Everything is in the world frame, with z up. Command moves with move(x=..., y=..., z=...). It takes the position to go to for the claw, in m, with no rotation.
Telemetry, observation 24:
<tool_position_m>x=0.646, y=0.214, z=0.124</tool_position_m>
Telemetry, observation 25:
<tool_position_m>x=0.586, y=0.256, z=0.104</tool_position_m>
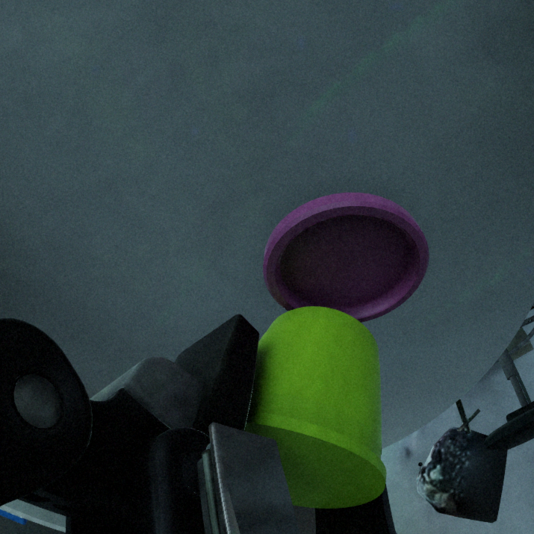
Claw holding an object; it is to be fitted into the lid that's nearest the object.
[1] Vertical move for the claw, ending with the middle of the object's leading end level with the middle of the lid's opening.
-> move(x=0.586, y=0.256, z=0.096)

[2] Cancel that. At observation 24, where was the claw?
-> x=0.646, y=0.214, z=0.124
